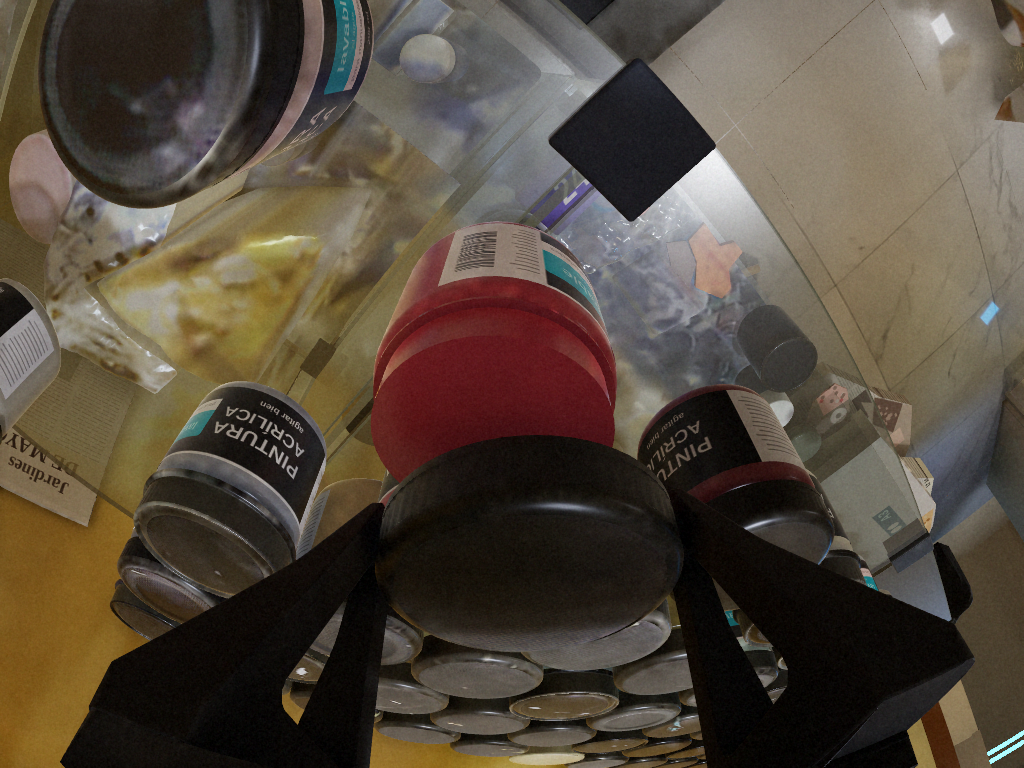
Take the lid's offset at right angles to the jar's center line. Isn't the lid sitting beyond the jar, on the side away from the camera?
Yes
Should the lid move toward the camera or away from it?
toward
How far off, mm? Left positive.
-9 mm
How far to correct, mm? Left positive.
9 mm
